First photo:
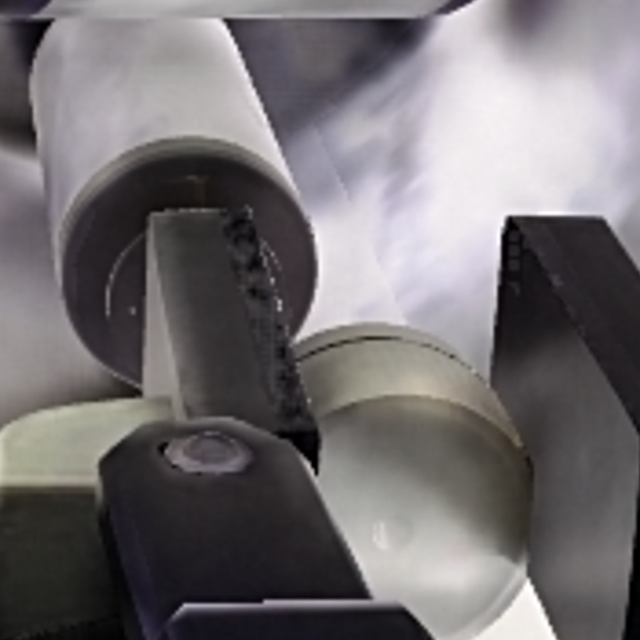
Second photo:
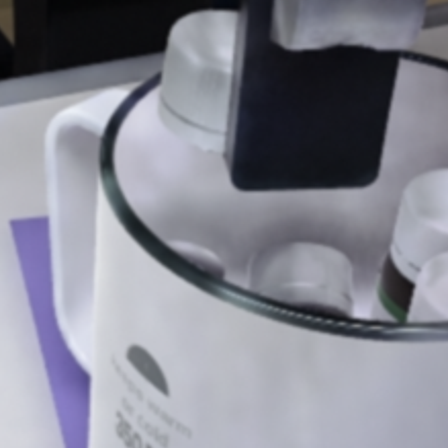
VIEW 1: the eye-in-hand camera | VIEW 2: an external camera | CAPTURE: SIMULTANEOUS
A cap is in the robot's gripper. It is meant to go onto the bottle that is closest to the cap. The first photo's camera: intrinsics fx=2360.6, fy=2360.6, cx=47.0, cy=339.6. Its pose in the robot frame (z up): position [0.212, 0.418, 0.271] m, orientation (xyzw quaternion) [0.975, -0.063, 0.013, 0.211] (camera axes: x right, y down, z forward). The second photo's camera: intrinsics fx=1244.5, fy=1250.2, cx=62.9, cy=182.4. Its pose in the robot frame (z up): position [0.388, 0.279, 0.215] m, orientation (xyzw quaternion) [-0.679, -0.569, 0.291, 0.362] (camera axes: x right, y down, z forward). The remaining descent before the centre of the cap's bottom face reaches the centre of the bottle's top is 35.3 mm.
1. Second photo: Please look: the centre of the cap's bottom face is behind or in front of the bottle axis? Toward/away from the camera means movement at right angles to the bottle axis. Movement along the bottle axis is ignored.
in front
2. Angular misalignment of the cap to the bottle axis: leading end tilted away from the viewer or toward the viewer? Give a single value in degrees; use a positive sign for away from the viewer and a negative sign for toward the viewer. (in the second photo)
-1
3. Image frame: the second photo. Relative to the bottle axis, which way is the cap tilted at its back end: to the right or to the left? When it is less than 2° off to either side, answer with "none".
right
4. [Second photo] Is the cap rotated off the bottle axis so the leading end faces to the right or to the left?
left
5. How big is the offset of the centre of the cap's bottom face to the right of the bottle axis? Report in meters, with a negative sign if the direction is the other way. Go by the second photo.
0.0056
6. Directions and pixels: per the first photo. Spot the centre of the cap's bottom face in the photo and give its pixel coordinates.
(362, 457)
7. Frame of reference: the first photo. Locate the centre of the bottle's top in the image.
(201, 318)
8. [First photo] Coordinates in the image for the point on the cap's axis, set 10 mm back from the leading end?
(385, 513)
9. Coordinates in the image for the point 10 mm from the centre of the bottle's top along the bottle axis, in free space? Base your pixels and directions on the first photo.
(214, 365)
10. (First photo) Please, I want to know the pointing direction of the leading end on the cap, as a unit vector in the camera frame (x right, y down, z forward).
[-0.04, -0.35, 0.94]
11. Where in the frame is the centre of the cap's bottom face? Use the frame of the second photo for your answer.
(227, 118)
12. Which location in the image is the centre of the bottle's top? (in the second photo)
(177, 269)
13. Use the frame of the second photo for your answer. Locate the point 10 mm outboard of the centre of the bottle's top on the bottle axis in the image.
(182, 222)
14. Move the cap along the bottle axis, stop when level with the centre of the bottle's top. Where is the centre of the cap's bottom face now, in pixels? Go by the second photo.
(208, 298)
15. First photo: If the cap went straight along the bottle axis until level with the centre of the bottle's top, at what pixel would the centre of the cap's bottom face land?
(292, 274)
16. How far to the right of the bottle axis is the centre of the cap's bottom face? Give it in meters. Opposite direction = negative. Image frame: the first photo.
0.0089
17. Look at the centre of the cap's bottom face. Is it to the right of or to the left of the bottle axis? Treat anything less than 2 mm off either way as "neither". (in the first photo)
right
